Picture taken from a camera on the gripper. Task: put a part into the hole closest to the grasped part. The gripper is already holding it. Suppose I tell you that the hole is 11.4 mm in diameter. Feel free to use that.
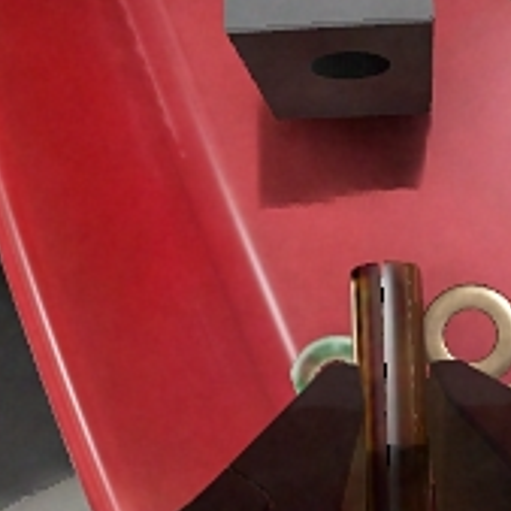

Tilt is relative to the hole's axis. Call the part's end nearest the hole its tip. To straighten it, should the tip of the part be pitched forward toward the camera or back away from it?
The tip should be pitched forward toward the camera.
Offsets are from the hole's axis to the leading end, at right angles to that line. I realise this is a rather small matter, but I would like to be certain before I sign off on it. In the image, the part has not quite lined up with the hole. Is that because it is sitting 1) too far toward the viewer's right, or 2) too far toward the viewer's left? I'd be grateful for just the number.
1
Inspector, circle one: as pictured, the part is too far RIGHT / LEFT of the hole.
Right
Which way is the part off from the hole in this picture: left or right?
right
